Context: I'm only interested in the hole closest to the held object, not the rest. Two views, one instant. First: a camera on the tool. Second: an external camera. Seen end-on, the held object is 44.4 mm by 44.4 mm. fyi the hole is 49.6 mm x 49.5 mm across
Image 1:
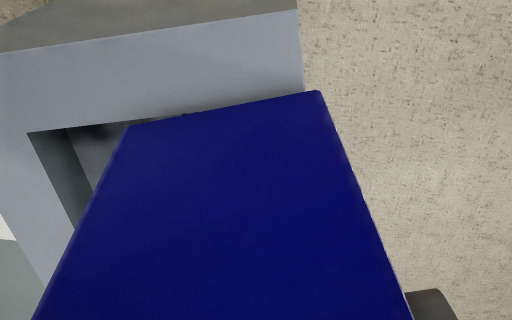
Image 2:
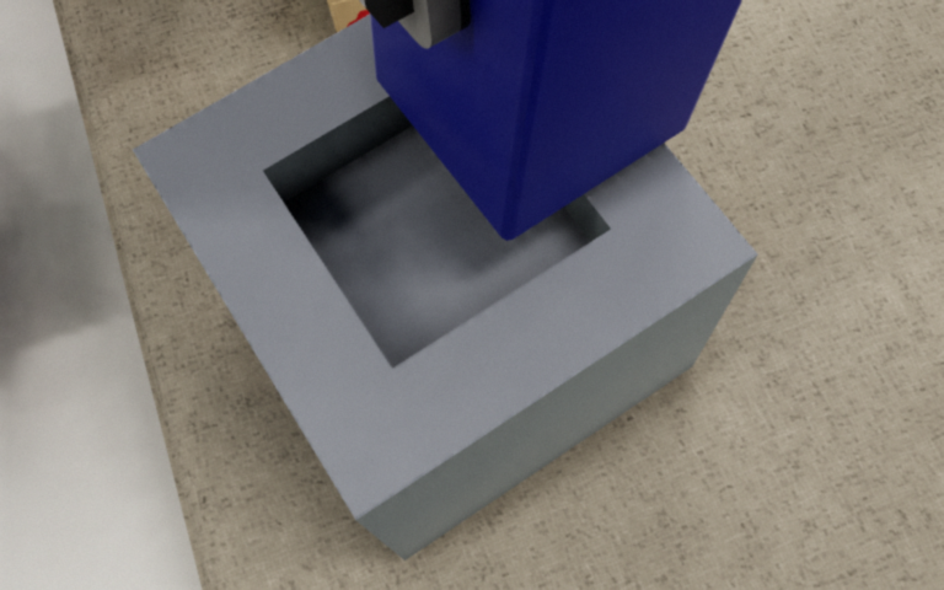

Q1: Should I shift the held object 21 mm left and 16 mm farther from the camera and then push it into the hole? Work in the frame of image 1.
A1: Not yet. Swing the held object's back end 5° left, pivoting on its leading end. Roll it 2° clockwise, as seen from its back end. Then make that move, and guide it straight in.

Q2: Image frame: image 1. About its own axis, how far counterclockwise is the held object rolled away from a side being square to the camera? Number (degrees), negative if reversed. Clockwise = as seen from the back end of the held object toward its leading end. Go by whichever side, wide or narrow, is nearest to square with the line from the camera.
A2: +12
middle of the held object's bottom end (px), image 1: x=241, y=186
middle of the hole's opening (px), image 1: x=150, y=202
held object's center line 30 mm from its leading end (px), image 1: x=242, y=281
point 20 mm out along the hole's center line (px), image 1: x=126, y=256
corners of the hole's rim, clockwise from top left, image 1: x=25, y=132, x=222, y=108, x=255, y=261, x=96, y=273
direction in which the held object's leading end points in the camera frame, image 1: [-0.03, -0.54, 0.84]
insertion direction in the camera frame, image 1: [0.05, -0.53, 0.84]
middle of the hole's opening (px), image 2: x=433, y=199
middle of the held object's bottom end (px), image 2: x=530, y=103
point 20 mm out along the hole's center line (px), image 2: x=423, y=149
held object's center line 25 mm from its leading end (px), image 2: x=543, y=22
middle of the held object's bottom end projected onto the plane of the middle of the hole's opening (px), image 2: x=530, y=113
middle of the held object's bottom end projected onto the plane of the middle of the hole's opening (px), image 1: x=242, y=177

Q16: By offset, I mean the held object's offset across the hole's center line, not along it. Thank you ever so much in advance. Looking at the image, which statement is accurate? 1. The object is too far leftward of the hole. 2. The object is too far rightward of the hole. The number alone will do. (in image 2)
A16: 2
